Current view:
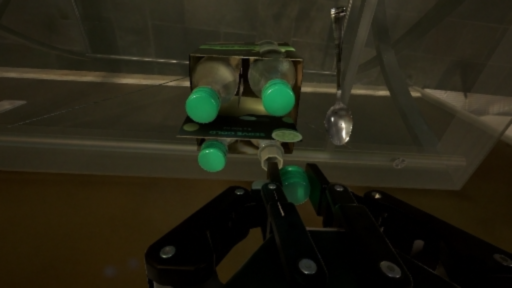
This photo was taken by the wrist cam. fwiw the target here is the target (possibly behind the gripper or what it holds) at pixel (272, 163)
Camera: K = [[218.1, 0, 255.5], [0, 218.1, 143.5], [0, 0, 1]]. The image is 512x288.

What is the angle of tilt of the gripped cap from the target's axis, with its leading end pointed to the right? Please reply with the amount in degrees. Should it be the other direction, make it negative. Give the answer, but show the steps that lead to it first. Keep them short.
Leading end at x=290, y=177
10 mm back along its center line: x=292, y=187
If it were straight, that would be at x=292, y=186
The difference has a component of 0.1 px to the left
At about 1.37 px/mm, that's 0.1 / 1.37 = 0.1 mm
Its rear end leans asin(0.1 / 10) = 1° that way, so its leading end points to the right
So: 1

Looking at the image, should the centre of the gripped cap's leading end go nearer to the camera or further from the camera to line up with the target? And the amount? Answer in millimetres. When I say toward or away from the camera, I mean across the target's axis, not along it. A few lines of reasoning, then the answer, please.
Leading end at x=290, y=177, target at x=272, y=163
Gap along the axis ≈ 32.3 mm
Pushed straight on, it lands at x=284, y=153
Its miss has a component of 7.6 px nearer to the camera
Scale that way ≈ 0.88 px/mm
Offset = 7.6 / 0.88 = 8.6 mm
So: further, 8.6 mm

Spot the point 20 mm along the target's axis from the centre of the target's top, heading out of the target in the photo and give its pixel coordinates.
x=273, y=178

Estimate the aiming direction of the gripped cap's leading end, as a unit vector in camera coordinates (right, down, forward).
[-0.01, -0.55, 0.83]

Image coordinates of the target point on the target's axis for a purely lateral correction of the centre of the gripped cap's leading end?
x=275, y=188
